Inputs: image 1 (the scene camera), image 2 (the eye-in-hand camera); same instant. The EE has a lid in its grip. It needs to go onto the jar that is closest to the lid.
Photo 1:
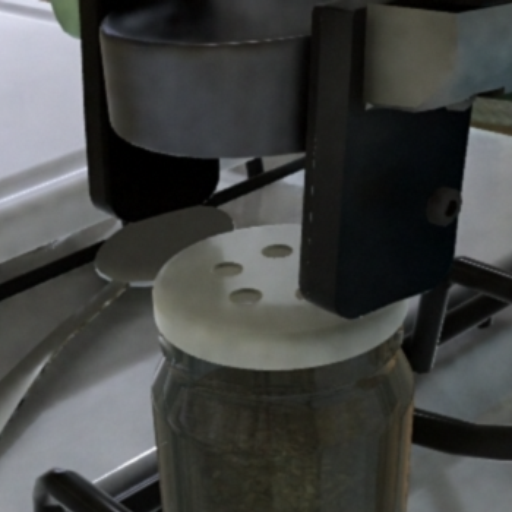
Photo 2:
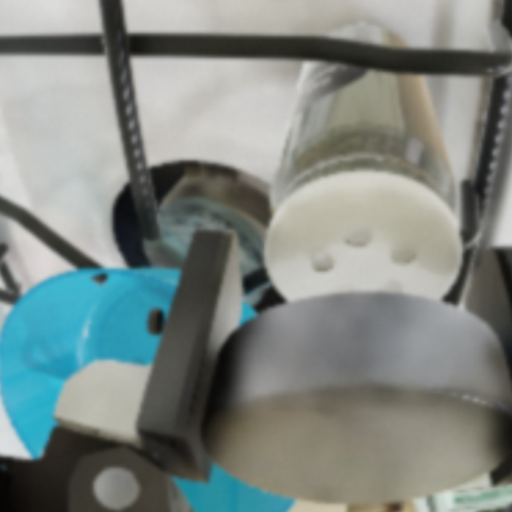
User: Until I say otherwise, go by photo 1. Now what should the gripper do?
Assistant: Move the lid 1 mm right and 2 mm away from the camera. Then slide it straight on.
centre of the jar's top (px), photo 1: (277, 273)
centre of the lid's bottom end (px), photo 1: (265, 105)
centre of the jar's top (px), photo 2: (363, 268)
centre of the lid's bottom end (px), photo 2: (360, 381)
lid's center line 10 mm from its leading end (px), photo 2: (360, 438)
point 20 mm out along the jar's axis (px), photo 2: (363, 352)
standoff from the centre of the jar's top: 27 mm
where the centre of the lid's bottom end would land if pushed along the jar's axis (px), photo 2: (361, 260)
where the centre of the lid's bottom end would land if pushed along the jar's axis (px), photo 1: (269, 280)

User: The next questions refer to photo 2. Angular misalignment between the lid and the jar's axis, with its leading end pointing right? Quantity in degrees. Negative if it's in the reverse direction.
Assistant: -1
